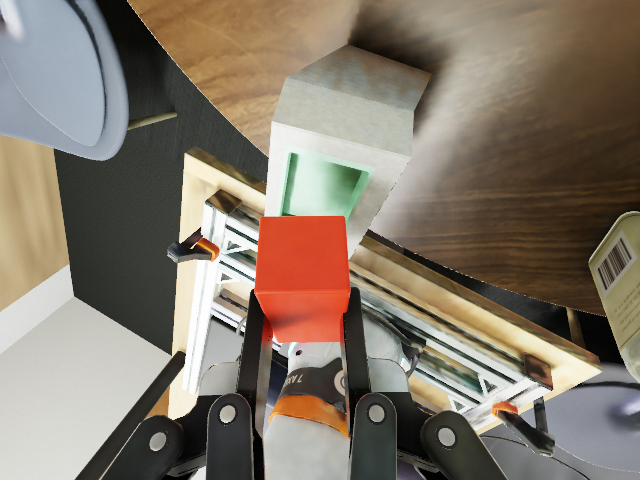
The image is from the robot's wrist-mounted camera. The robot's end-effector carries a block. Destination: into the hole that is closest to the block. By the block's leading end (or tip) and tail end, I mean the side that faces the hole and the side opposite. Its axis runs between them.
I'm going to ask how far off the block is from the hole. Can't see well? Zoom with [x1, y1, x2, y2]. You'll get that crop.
[150, 90, 450, 390]
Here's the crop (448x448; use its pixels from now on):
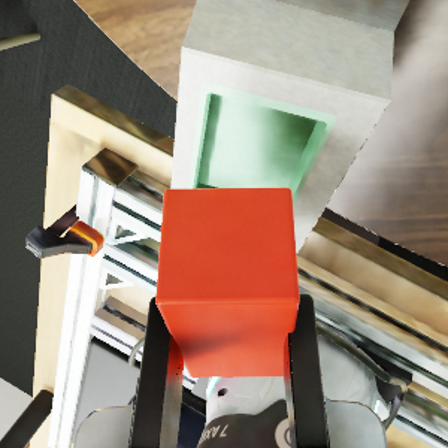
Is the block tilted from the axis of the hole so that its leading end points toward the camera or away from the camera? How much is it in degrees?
away, 2°
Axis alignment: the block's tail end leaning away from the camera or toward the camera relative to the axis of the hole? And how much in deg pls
toward, 2°
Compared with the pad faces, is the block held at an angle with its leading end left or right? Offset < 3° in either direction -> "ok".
ok
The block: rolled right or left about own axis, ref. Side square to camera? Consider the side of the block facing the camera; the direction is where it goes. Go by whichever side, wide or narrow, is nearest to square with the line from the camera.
left
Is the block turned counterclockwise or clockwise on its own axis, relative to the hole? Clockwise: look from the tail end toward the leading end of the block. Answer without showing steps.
counterclockwise
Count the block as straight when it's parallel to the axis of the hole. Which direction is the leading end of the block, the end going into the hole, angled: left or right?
left
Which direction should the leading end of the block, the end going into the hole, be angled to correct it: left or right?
right
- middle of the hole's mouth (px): (247, 174)
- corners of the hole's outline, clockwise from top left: (207, 91), (328, 122), (276, 231), (189, 211)
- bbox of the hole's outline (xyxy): [189, 91, 328, 231]
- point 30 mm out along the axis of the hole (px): (229, 263)
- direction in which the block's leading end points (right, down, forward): [-0.01, -0.86, 0.51]
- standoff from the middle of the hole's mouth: 24.8 mm
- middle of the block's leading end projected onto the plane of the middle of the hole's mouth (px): (248, 174)
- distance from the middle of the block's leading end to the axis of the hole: 0.2 mm
